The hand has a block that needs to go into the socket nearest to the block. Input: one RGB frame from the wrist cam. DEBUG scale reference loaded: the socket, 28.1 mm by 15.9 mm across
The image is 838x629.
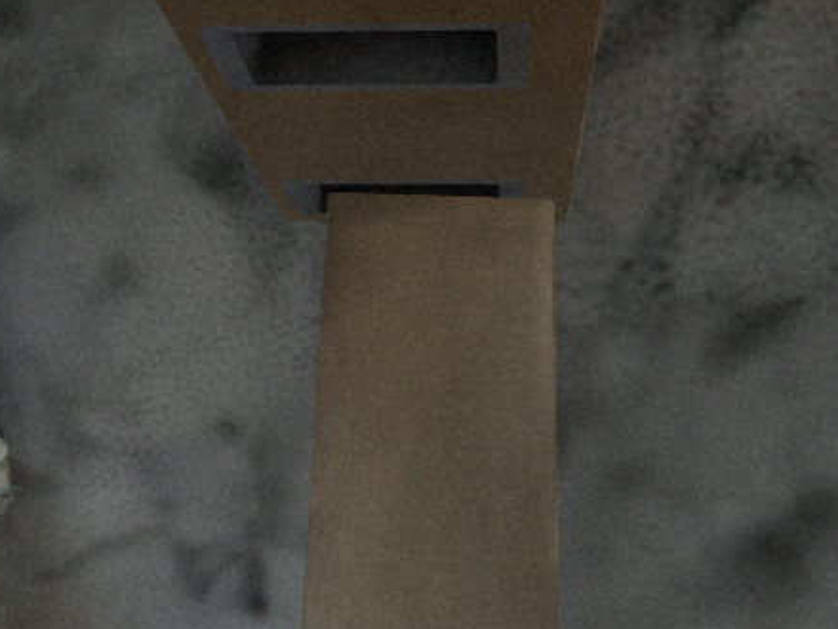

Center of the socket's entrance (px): (369,59)
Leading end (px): (438,217)
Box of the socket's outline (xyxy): [229, 29, 498, 85]
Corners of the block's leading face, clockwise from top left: (327,190), (553,197), (542,242), (332,235)
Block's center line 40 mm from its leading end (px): (431,566)
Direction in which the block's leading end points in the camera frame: [0.04, -0.91, 0.42]
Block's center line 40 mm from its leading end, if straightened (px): (433,571)
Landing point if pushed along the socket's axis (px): (440,107)

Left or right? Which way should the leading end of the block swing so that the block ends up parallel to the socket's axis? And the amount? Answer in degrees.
Left, 0.5 degrees

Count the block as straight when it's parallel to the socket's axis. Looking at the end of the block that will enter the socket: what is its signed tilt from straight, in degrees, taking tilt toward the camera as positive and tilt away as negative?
-8.3°

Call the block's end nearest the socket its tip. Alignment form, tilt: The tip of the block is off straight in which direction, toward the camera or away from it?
The tip is off straight by 8.3° away from the camera.

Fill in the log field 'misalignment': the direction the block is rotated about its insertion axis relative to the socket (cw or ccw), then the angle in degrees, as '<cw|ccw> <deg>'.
cw 4.2

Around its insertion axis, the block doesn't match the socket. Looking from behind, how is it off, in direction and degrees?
Clockwise by 4.2°

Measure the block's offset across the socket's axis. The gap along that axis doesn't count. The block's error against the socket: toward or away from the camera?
Away
